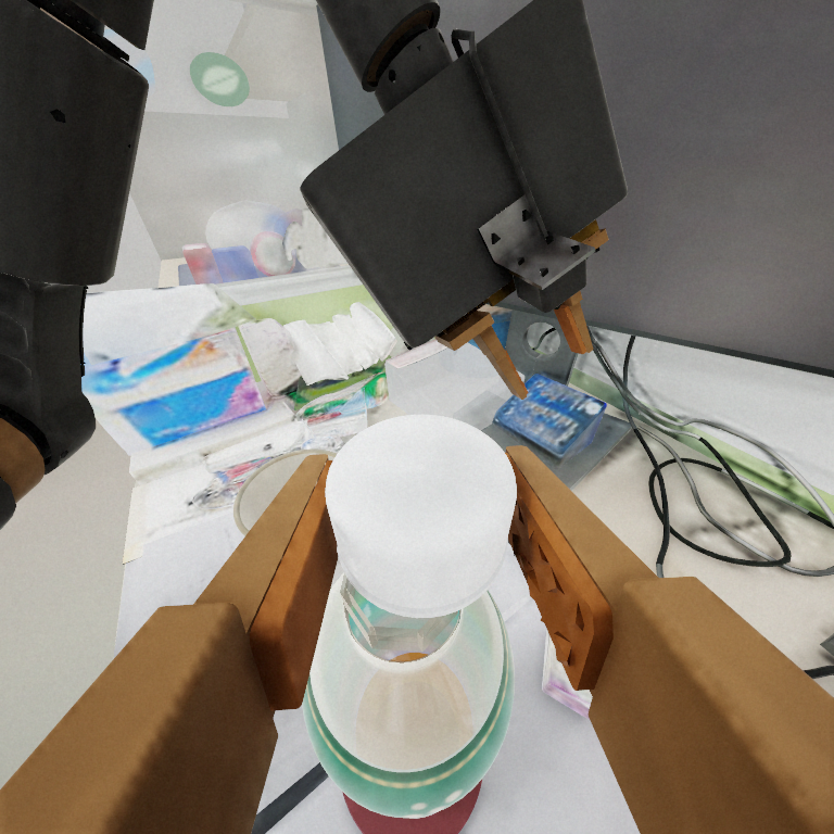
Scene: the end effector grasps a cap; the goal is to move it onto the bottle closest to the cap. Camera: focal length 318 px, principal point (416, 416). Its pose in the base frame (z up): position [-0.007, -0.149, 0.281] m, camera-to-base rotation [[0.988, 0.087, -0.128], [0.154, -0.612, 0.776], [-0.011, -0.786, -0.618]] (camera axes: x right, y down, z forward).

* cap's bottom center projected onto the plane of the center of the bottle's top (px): (421, 562)

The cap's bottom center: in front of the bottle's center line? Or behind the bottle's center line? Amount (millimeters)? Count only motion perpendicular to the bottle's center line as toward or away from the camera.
1.4 mm behind

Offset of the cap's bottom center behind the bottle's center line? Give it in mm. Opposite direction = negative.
1.4

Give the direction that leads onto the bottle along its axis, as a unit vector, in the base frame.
[0.00, 0.00, -1.00]

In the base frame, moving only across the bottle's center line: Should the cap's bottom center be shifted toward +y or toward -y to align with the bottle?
-y
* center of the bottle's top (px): (401, 570)
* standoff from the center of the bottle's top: 12.8 mm

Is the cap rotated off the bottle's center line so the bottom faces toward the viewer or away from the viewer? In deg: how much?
0°
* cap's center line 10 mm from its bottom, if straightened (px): (421, 493)
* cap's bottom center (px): (421, 527)

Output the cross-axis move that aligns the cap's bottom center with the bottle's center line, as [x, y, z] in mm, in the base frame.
[-3.8, -2.3, 0.0]
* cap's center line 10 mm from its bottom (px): (420, 493)
